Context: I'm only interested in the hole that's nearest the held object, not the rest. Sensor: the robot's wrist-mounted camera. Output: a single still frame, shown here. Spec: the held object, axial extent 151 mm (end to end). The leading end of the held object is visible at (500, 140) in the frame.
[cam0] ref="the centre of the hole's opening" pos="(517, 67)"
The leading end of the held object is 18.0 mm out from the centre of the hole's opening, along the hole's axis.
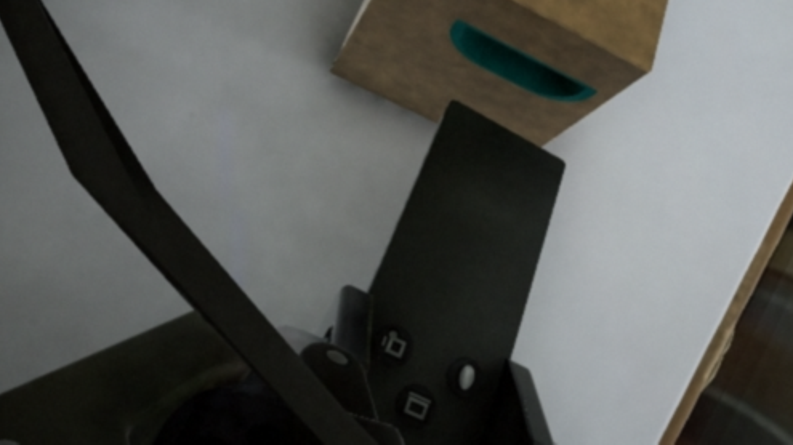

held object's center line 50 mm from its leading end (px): (444, 295)
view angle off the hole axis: 58.5°
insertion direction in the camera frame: [0.27, -0.83, 0.49]
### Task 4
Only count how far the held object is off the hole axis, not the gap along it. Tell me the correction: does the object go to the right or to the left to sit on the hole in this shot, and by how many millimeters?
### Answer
To the left, 2.1 millimeters
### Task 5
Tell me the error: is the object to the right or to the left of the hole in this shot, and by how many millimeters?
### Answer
To the right, 2.1 millimeters
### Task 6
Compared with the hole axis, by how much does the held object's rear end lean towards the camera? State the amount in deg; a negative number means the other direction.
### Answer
9.5
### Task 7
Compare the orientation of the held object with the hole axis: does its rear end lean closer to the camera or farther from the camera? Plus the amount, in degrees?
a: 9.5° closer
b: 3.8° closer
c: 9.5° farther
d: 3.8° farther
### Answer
a
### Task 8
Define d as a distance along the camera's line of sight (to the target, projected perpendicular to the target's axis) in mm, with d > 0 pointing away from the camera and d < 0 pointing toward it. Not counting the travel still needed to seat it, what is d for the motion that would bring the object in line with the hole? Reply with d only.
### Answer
-11.1
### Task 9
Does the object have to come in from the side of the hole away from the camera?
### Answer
Yes
